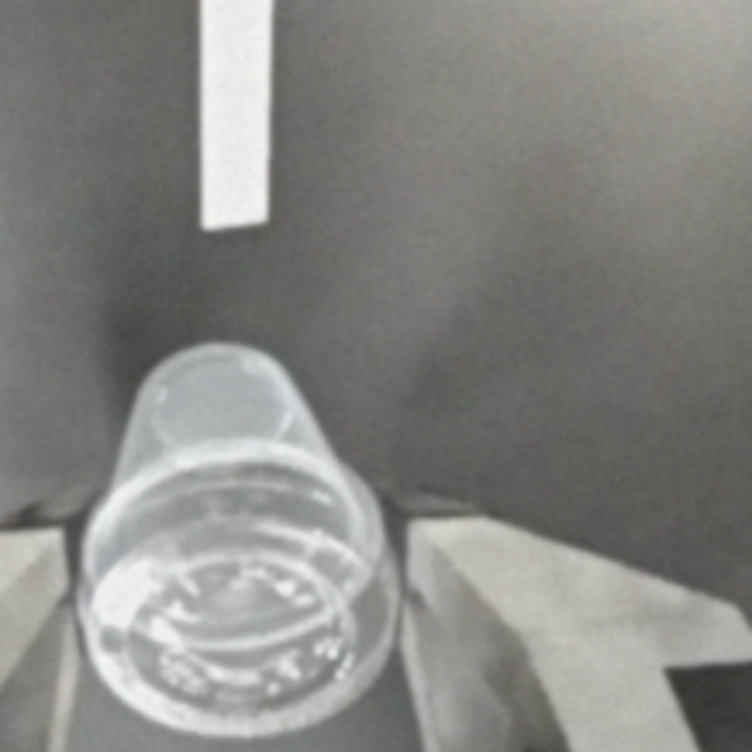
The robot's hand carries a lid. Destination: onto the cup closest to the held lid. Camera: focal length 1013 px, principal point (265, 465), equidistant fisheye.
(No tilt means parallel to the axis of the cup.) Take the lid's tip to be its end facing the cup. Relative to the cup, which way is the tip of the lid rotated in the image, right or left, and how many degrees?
Right, 4 degrees

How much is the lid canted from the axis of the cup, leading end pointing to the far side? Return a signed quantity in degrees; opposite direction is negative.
6

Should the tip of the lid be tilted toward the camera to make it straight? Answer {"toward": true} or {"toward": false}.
{"toward": true}

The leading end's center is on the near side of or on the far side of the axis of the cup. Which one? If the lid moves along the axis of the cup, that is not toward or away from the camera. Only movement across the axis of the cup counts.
Far side

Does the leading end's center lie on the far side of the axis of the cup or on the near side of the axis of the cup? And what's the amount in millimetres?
4.8 mm to the far side
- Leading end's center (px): (239, 604)
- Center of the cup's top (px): (234, 559)
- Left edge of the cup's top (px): (84, 576)
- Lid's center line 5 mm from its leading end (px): (240, 628)
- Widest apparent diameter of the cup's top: 303 px
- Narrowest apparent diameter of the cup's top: 207 px
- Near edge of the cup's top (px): (221, 444)
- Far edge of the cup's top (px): (245, 652)
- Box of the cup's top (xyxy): [82, 443, 382, 653]
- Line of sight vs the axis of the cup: 47°
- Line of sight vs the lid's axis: 44°
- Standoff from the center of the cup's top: 4.5 mm
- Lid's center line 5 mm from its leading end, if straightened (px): (242, 631)
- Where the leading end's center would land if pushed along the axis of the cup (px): (236, 581)
